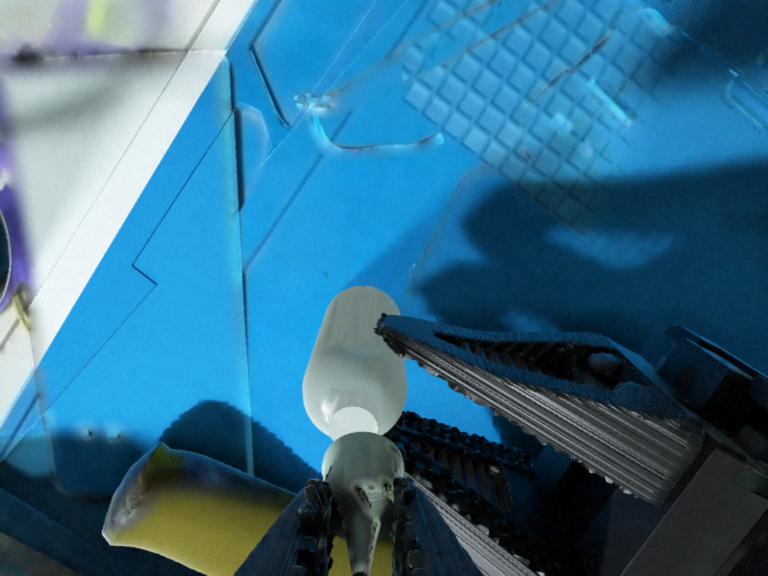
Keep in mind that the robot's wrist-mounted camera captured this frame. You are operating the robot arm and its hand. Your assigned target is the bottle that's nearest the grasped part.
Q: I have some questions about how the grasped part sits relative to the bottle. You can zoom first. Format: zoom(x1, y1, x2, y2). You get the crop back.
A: zoom(180, 276, 480, 576)
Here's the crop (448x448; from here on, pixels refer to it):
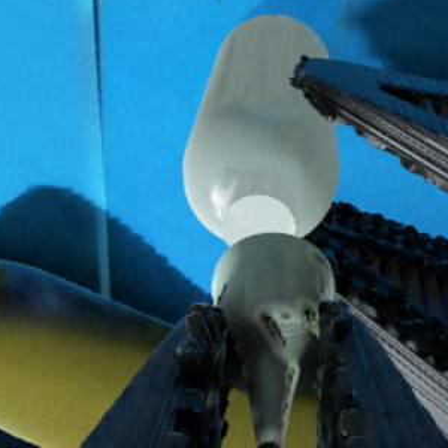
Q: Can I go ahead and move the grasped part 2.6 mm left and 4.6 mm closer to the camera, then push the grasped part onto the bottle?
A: No. That move goes the wrong way. Tilt the grasped part's tail end 8° closer to the camera, pivoting on its leading end. Shift the grasped part 2.6 mm left and 4.6 mm farther from the camera. Then guide it straight on.
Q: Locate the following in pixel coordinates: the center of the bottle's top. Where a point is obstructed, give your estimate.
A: (258,228)
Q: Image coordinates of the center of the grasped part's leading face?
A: (273,281)
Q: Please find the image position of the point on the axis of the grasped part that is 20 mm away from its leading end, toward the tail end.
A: (269,417)
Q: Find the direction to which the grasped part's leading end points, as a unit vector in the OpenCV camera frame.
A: [-0.01, -0.39, 0.92]
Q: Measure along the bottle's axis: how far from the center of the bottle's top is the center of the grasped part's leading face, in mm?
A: 20.7 mm
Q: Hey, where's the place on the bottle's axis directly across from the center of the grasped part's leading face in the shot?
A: (250,312)
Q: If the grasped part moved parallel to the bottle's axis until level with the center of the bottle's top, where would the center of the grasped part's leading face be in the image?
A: (278,201)
